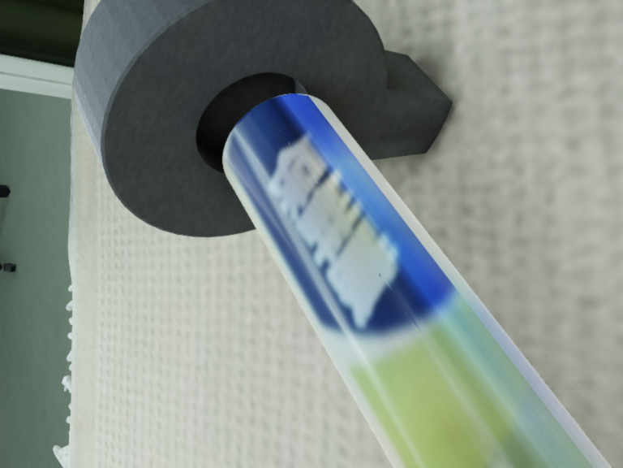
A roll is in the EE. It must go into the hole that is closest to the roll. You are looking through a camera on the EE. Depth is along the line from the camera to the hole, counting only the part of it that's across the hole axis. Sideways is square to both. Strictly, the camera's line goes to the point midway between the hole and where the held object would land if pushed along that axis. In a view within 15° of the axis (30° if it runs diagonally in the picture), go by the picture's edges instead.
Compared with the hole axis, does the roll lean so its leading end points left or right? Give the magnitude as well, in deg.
0°
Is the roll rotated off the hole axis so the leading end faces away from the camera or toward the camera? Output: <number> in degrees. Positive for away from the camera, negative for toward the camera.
1
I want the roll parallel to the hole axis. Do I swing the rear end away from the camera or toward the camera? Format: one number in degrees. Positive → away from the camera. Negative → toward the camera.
1
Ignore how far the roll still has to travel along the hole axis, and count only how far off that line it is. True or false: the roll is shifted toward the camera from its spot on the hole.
False
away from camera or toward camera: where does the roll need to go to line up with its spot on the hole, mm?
toward camera, 3.1 mm
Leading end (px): (278, 143)
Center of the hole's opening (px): (254, 126)
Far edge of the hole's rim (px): (278, 161)
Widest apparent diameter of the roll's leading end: 123 px
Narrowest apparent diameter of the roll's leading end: 87 px
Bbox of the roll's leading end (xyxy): [221, 90, 333, 190]
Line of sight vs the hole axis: 44°
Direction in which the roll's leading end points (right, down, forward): [-0.43, -0.67, 0.61]
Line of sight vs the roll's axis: 45°
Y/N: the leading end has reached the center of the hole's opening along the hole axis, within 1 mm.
No
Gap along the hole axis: 8.7 mm
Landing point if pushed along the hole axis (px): (267, 126)
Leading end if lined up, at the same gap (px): (266, 143)
